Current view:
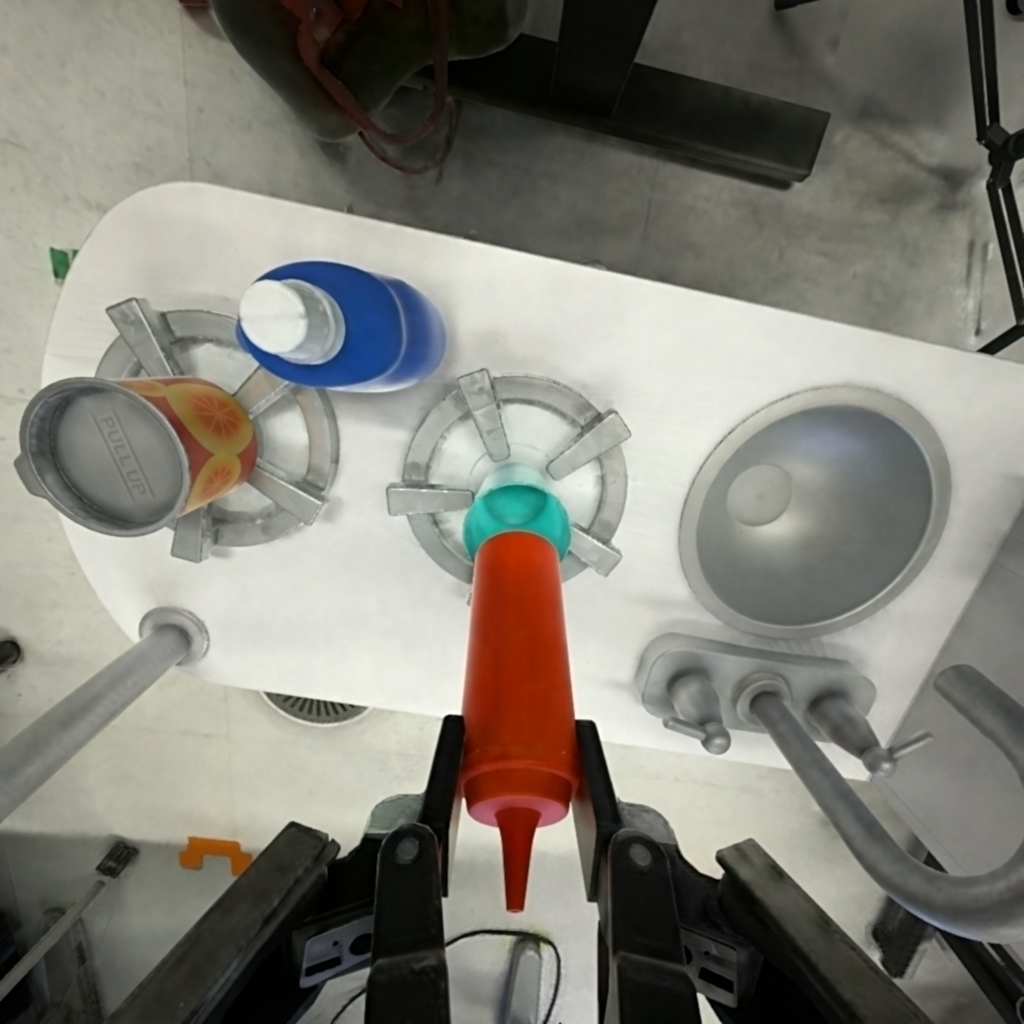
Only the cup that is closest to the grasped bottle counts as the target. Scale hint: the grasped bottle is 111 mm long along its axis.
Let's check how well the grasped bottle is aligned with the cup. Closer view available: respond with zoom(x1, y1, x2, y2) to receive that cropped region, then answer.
zoom(220, 350, 830, 960)
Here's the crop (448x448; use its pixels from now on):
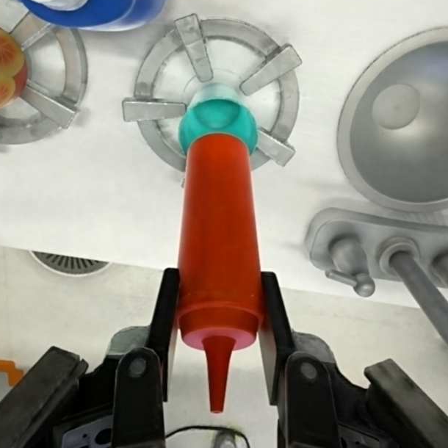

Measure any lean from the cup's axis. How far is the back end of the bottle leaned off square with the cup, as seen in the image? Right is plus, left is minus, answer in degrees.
-2°

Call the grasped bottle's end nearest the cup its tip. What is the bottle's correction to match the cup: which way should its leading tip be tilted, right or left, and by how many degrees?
Left, 2 degrees

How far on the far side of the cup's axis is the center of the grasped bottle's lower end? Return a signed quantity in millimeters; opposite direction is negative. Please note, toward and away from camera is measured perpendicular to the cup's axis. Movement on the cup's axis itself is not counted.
6.6

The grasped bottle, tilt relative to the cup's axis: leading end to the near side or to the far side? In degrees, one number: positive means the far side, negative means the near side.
-22

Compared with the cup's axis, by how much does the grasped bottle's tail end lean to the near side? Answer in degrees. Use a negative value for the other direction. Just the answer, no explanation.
-22

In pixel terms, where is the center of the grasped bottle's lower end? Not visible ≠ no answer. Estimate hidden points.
[218, 154]

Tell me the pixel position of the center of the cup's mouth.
[218, 136]

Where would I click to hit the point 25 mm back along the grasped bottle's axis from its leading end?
[218, 190]

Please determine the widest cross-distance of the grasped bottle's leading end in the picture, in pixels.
61

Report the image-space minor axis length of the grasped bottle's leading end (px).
42

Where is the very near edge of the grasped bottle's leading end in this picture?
[216, 132]

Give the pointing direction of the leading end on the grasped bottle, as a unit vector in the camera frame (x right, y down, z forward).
[0.00, -0.64, 0.76]

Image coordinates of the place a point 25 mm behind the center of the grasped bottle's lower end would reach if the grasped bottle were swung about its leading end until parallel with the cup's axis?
[219, 175]

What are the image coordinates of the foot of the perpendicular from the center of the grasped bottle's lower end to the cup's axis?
[218, 144]

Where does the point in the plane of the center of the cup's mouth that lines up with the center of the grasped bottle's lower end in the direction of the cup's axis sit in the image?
[217, 146]
